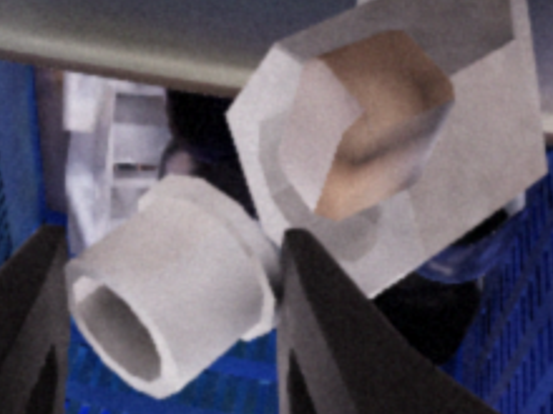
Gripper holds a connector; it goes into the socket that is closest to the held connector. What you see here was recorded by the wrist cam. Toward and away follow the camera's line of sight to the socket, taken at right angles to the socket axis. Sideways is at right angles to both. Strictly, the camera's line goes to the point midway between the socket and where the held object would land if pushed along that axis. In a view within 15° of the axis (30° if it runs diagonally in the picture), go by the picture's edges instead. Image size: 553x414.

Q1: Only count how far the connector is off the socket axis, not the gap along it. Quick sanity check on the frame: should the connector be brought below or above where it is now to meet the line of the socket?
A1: Above

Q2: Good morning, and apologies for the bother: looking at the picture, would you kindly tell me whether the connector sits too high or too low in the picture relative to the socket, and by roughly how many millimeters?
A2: Too low, by 2.0 mm

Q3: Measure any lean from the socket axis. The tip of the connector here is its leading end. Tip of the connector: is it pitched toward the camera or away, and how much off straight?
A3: Away, 4°

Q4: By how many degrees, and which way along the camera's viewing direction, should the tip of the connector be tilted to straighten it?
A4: 4° toward the camera

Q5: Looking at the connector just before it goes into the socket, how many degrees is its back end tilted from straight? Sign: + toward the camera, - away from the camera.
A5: +4°

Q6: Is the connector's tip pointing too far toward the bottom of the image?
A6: No
